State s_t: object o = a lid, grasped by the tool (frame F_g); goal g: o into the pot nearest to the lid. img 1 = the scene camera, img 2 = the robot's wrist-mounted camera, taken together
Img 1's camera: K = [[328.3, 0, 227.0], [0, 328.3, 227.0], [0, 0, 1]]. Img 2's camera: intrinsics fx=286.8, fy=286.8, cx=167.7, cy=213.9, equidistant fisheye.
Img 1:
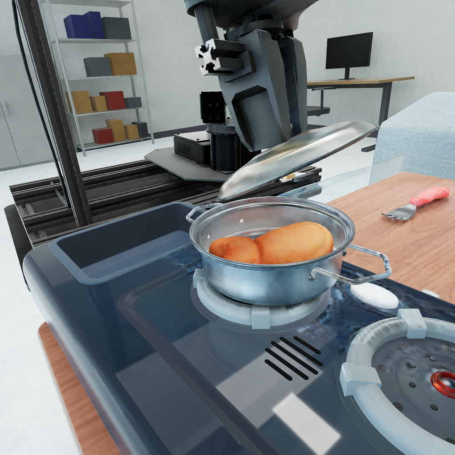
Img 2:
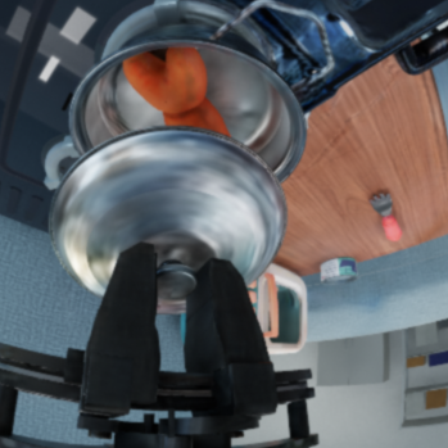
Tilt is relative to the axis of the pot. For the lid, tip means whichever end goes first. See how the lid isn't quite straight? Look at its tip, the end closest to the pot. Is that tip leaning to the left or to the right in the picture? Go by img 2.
Left
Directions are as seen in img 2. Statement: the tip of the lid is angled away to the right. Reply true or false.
false
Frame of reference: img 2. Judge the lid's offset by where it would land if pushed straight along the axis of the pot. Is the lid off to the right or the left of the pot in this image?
The left
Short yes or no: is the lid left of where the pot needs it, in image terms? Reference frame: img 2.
Yes
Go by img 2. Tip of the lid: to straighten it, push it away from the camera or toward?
Toward
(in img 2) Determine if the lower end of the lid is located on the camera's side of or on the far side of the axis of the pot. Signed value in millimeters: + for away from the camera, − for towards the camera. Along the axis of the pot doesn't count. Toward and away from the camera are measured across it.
13.7
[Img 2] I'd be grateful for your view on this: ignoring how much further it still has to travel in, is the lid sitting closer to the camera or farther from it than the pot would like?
farther
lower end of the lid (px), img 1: [292, 167]
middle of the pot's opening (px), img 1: [269, 224]
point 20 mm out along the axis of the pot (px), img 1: [269, 194]
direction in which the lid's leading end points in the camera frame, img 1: [0.42, 0.90, 0.14]
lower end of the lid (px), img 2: [170, 240]
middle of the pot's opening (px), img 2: [185, 147]
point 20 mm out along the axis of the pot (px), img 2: [180, 186]
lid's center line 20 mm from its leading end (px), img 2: [173, 279]
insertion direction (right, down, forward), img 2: [0.12, -0.87, 0.47]
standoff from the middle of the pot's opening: 36.6 mm
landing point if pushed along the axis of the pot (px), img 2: [179, 166]
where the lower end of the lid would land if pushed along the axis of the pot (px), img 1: [291, 226]
